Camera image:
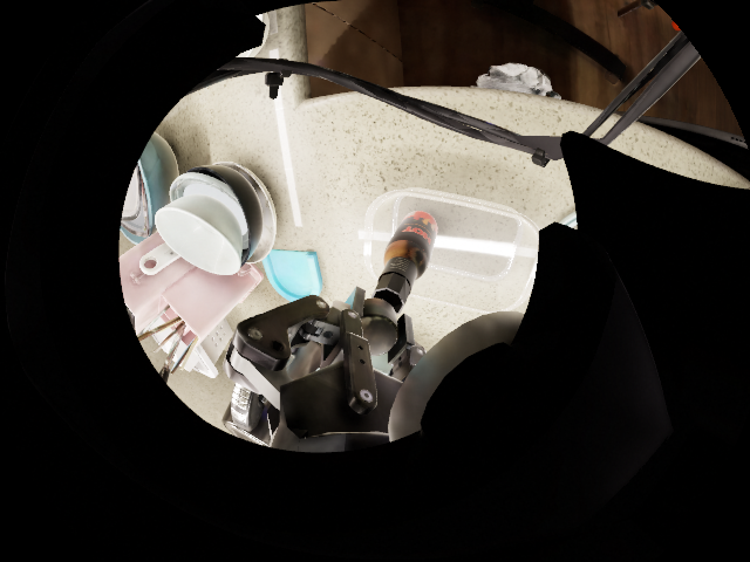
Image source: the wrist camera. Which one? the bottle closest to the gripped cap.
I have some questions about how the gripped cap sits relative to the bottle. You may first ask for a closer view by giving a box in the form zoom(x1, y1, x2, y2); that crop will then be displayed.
zoom(340, 260, 460, 380)
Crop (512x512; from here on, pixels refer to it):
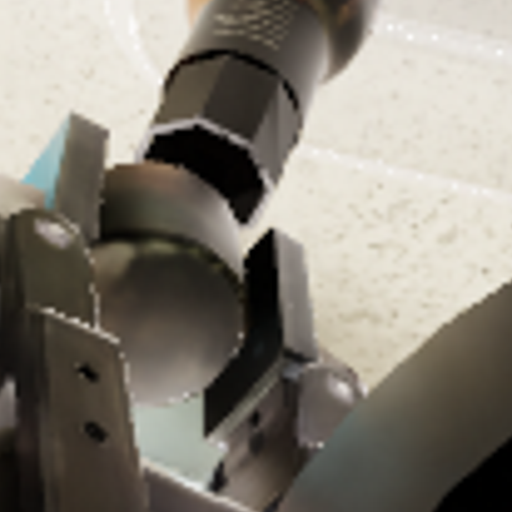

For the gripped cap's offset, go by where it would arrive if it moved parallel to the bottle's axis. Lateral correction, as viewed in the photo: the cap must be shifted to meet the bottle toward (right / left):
Right

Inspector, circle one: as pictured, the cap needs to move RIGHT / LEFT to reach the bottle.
Right

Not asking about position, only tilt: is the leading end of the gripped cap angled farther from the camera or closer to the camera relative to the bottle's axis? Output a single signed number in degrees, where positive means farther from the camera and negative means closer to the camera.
+18

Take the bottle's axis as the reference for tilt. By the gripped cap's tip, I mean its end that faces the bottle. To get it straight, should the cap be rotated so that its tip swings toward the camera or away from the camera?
Toward the camera
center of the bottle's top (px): [200, 180]
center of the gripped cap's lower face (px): [141, 247]
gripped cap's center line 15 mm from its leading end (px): [141, 294]
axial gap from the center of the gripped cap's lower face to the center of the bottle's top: 21.5 mm
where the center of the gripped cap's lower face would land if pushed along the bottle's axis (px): [177, 173]
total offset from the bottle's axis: 4.5 mm
